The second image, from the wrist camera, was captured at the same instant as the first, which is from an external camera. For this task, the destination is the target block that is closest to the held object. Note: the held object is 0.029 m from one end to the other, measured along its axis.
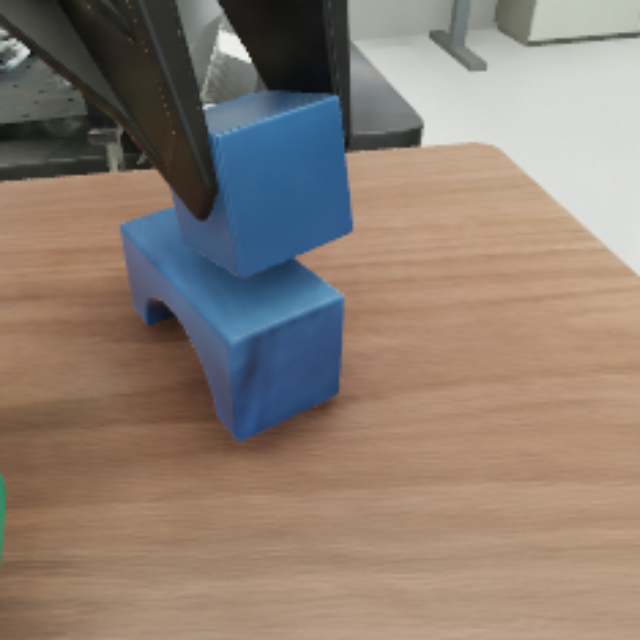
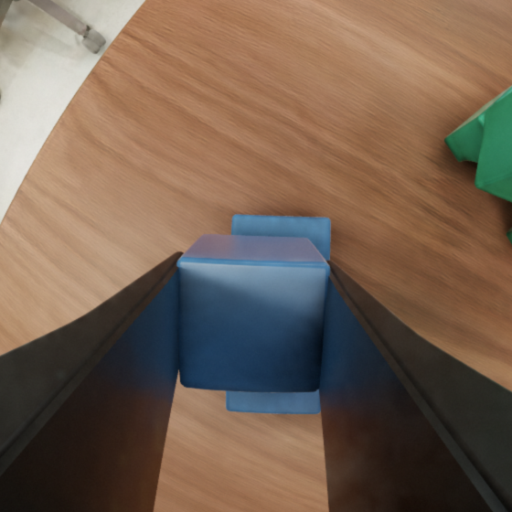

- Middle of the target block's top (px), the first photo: (217, 253)
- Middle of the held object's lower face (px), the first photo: (264, 239)
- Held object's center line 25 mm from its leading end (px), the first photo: (245, 130)
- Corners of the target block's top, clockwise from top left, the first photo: (116, 222), (208, 192), (348, 294), (230, 344)
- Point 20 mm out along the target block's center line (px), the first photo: (211, 177)
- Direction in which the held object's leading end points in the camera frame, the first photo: [0.22, 0.89, 0.40]
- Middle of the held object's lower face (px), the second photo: (253, 287)
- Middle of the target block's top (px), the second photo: (277, 320)
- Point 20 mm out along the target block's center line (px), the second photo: (279, 337)
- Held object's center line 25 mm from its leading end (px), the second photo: (251, 324)
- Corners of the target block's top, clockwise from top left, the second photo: (231, 213), (331, 216), (321, 415), (224, 412)
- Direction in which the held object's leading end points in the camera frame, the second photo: [-0.02, 0.00, 1.00]
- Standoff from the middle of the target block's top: 6 mm
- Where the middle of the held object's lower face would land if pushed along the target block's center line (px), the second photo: (254, 285)
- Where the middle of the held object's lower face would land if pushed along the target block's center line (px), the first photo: (265, 262)
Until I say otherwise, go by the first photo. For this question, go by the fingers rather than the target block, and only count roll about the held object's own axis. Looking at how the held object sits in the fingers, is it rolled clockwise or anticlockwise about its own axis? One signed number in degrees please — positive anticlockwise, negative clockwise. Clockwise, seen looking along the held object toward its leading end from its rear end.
1
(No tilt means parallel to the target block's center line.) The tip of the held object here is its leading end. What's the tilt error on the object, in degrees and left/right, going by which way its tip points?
7° right
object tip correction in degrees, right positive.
-7
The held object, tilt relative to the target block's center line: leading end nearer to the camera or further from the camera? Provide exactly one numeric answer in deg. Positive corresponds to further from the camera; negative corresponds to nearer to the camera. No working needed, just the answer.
-8
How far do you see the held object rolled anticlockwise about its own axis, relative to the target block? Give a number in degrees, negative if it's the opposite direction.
0
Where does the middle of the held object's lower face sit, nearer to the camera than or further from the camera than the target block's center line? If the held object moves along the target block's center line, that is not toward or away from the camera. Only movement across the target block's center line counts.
Nearer
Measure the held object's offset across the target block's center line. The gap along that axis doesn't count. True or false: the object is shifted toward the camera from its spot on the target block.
True
